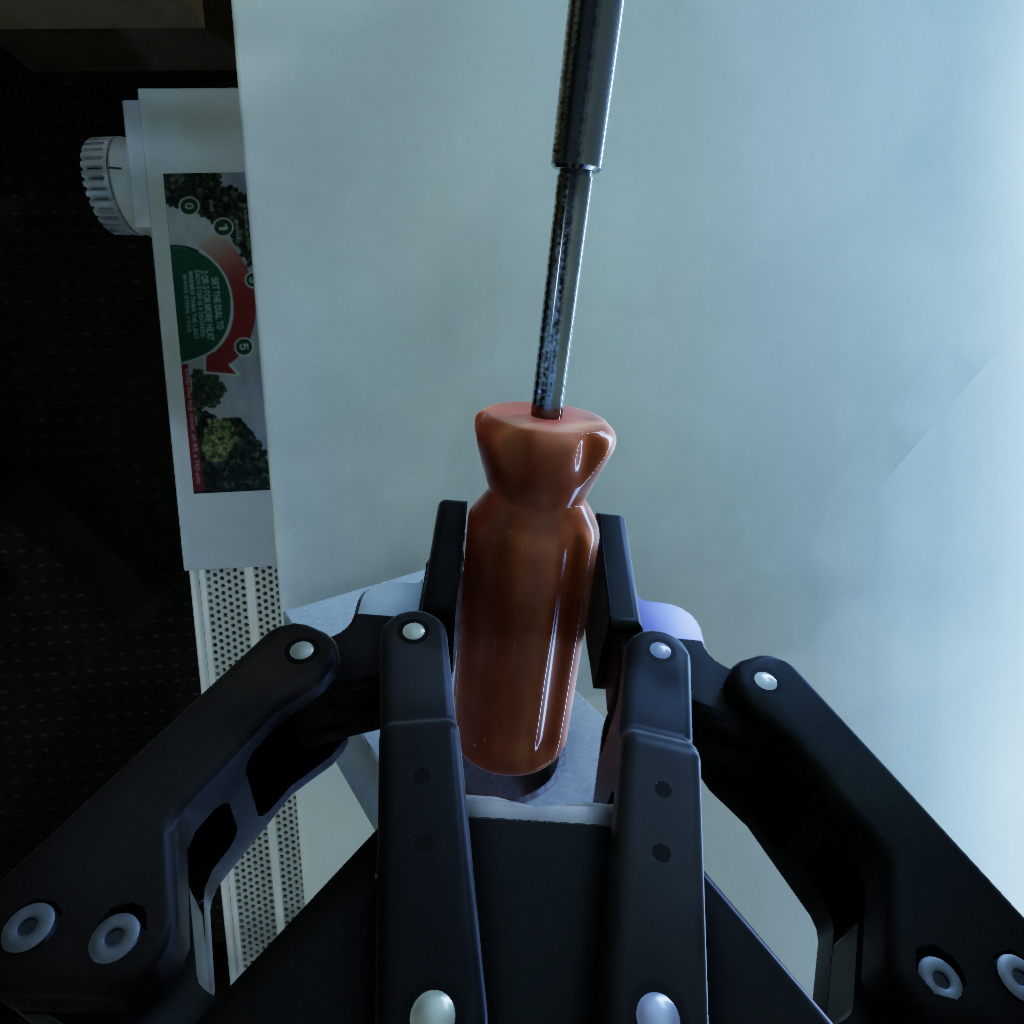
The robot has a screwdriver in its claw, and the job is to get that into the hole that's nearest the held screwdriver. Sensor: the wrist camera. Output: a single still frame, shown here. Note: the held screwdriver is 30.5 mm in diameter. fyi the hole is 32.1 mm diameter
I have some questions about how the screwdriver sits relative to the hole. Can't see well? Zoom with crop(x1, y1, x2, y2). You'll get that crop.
crop(50, 390, 670, 1010)
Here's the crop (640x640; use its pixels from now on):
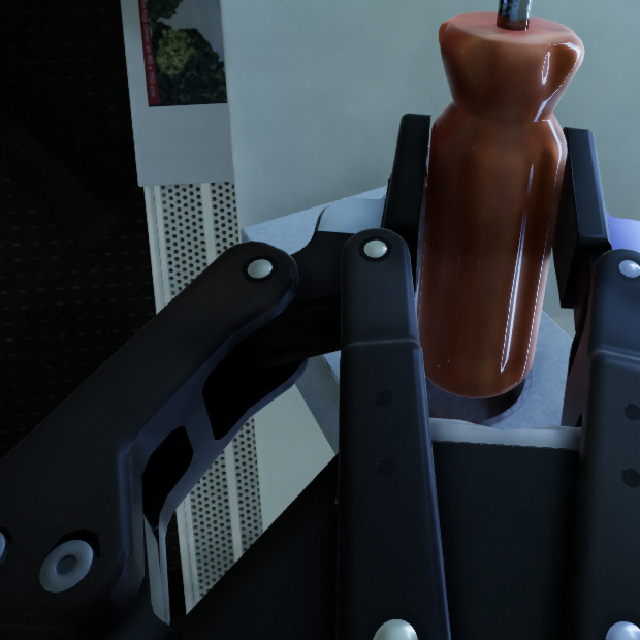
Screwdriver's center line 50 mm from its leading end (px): (492, 187)
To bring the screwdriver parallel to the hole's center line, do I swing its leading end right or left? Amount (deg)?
Left, 1°
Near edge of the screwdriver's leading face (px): (465, 402)
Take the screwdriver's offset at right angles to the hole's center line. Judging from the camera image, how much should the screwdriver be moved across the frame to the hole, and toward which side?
2 mm toward the left
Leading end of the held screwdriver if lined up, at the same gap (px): (464, 359)
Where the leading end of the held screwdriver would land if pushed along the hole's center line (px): (470, 368)
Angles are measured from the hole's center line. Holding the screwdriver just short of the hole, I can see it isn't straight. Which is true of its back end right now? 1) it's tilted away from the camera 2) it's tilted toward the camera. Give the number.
1
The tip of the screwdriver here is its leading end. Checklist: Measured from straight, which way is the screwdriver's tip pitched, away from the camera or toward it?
The tip is pitched 6° toward the camera.
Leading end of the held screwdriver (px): (471, 361)
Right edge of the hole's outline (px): (525, 377)
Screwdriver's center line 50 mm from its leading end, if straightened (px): (496, 201)
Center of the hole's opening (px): (463, 367)
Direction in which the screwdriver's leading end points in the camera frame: [-0.10, 0.92, 0.38]
